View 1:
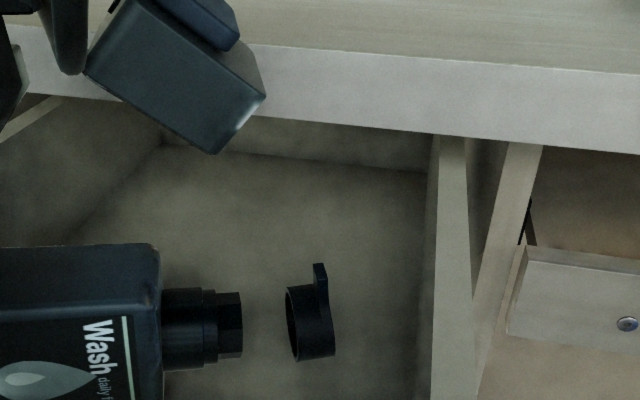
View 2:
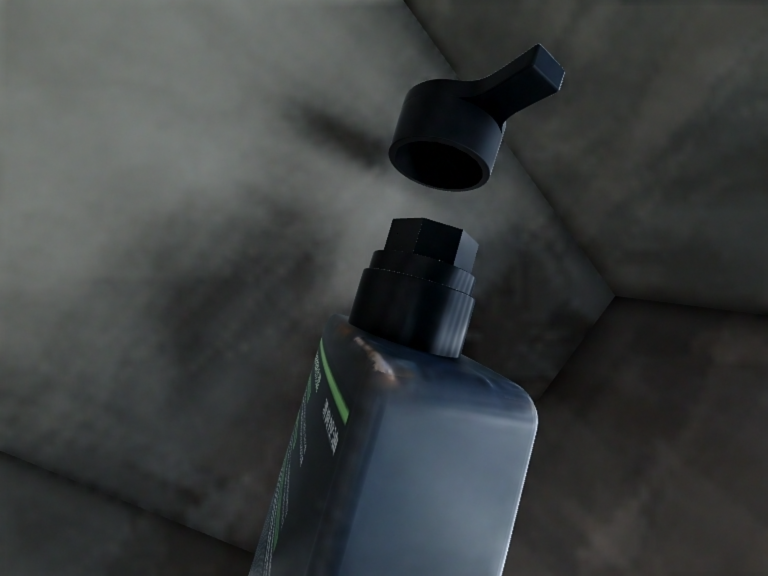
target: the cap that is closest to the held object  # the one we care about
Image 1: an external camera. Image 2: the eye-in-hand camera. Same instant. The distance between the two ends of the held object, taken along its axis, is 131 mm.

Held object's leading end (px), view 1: (239, 324)
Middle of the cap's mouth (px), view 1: (291, 324)
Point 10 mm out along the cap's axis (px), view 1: (266, 328)
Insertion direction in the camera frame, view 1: [0.97, -0.11, 0.20]
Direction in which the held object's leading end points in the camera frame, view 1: [0.97, -0.02, 0.23]
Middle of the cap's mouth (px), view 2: (437, 168)
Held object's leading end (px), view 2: (431, 236)
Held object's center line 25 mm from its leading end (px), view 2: (406, 323)
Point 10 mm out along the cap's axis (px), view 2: (427, 201)
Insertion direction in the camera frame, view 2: [0.29, -0.96, -0.03]
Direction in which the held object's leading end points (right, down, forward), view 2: [0.28, -0.96, 0.06]
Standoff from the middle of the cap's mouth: 20.7 mm
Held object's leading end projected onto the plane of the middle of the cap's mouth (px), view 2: (454, 163)
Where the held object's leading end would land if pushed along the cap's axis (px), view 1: (291, 316)
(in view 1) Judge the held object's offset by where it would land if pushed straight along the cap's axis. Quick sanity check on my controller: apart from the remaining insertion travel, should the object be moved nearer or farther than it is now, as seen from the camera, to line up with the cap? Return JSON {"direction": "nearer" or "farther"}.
{"direction": "farther"}
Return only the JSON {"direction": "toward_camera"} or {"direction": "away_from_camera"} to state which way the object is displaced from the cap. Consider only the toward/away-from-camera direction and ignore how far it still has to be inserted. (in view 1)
{"direction": "toward_camera"}
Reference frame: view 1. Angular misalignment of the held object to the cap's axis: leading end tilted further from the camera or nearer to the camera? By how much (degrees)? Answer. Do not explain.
3 deg further
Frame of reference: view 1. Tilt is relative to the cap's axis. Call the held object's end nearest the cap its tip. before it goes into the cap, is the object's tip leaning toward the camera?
no
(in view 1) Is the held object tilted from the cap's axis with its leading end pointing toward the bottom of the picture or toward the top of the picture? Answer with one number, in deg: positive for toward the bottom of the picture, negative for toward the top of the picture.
4
